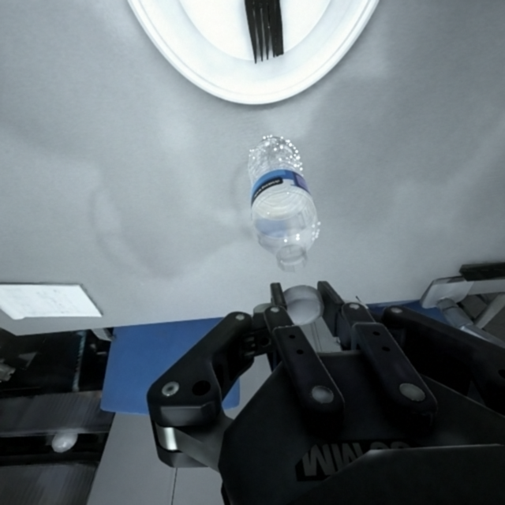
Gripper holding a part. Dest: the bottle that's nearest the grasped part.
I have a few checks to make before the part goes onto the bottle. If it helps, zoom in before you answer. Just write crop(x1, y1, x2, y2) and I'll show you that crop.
crop(250, 240, 350, 340)
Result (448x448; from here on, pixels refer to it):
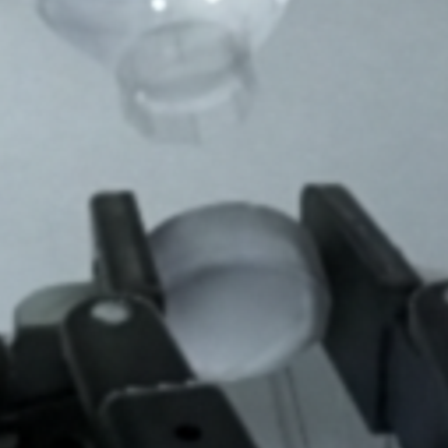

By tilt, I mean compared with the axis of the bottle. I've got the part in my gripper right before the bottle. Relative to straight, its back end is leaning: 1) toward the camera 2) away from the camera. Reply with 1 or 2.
1

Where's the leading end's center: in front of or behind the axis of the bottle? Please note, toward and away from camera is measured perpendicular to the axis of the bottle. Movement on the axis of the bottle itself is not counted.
Behind

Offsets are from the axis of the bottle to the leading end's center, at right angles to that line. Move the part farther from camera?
No
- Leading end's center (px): [220, 263]
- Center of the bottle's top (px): [190, 104]
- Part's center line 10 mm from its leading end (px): [232, 315]
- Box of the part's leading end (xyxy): [127, 198, 315, 320]
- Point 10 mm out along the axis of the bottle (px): [199, 148]
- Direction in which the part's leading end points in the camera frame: [-0.02, -0.63, 0.78]

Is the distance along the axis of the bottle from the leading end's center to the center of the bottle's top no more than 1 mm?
No
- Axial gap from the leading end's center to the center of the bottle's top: 31.3 mm
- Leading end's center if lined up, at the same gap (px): [220, 253]
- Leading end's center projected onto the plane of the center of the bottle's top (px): [191, 114]
